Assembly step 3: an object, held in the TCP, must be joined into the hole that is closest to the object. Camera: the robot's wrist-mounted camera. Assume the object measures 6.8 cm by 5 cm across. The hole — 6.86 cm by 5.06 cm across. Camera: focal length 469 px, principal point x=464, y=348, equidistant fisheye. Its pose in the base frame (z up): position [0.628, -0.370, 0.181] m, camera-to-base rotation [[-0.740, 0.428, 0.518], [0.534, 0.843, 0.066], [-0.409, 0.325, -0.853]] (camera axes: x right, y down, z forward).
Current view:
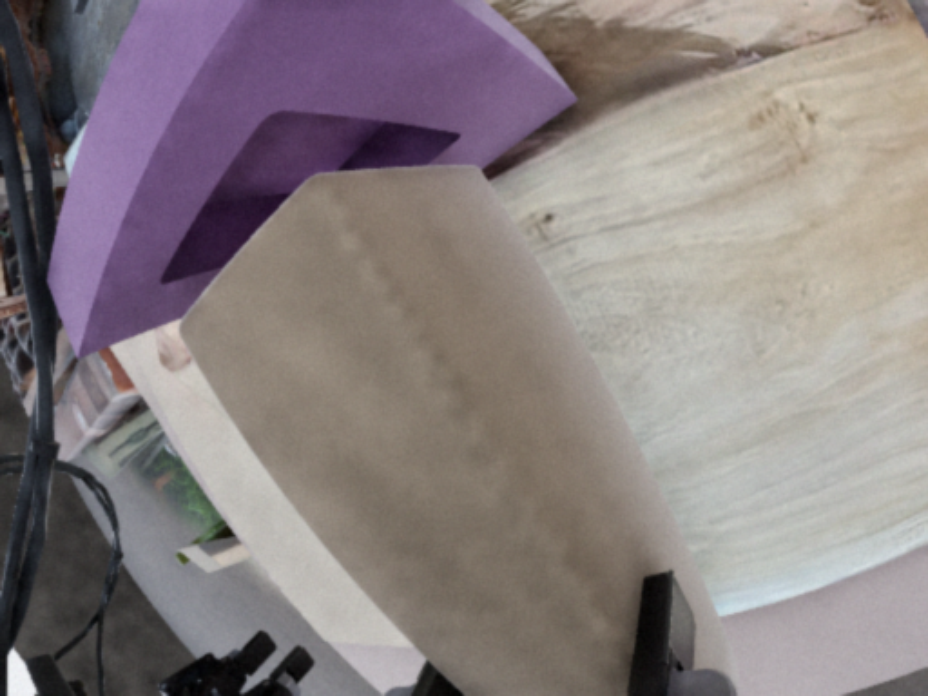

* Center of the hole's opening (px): x=321, y=195
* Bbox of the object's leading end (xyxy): [171, 161, 476, 326]
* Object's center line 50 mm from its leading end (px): x=457, y=416
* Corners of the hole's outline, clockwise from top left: x=270, y=109, x=464, y=134, x=346, y=236, x=156, y=286
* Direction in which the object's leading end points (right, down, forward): [-0.53, -0.84, -0.14]
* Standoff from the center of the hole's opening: 10 mm
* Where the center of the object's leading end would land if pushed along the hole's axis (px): x=317, y=192
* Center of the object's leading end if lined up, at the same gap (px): x=342, y=229
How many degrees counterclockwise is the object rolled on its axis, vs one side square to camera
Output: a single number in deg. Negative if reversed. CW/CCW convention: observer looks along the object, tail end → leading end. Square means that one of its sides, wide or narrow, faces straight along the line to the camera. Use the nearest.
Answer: 35
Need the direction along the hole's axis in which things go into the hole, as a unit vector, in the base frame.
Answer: [0.00, -1.00, 0.00]
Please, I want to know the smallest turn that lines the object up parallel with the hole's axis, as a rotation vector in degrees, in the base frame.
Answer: [3, 0, 2]
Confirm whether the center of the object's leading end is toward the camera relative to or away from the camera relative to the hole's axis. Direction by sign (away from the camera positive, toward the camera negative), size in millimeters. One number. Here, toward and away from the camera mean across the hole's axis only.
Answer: -3
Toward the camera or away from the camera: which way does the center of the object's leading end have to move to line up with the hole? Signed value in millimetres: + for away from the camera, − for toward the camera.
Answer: 3
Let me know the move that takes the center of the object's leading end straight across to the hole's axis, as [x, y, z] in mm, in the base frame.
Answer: [1.2, 0.0, -2.7]
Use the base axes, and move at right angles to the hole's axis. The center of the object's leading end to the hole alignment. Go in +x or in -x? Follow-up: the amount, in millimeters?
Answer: +x, 1 mm
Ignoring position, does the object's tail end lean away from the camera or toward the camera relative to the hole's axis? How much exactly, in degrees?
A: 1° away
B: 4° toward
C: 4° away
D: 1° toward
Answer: C
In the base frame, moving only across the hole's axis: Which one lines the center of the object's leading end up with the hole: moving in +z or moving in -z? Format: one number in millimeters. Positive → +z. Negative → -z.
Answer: -3
